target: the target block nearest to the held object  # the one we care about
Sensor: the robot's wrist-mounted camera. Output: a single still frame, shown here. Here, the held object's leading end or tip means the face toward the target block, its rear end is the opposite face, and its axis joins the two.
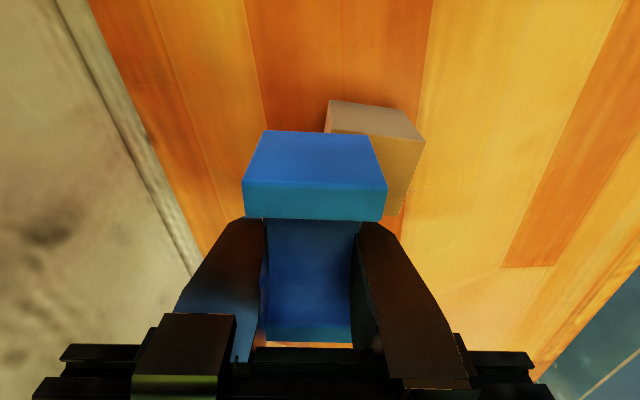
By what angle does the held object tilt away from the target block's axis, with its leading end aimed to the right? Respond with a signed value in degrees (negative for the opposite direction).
-1
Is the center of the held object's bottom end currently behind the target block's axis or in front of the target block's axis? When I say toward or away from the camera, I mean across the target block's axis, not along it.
Behind
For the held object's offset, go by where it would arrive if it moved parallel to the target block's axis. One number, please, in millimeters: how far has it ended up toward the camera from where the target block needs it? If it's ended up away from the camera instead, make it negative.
-11.1 mm
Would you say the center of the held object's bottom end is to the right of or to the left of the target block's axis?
Left
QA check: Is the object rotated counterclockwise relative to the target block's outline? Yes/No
Yes
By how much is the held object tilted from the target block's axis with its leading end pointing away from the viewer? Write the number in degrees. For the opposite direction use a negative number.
1
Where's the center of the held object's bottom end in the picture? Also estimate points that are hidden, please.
(312, 215)
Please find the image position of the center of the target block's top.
(368, 177)
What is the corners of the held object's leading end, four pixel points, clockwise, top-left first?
(262, 128), (368, 133), (346, 275), (272, 273)
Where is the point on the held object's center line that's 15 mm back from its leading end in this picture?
(311, 246)
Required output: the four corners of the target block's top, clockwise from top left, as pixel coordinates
(330, 127), (428, 140), (398, 218), (316, 209)
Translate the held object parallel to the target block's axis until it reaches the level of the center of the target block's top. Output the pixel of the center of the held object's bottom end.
(312, 210)
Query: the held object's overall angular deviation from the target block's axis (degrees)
1
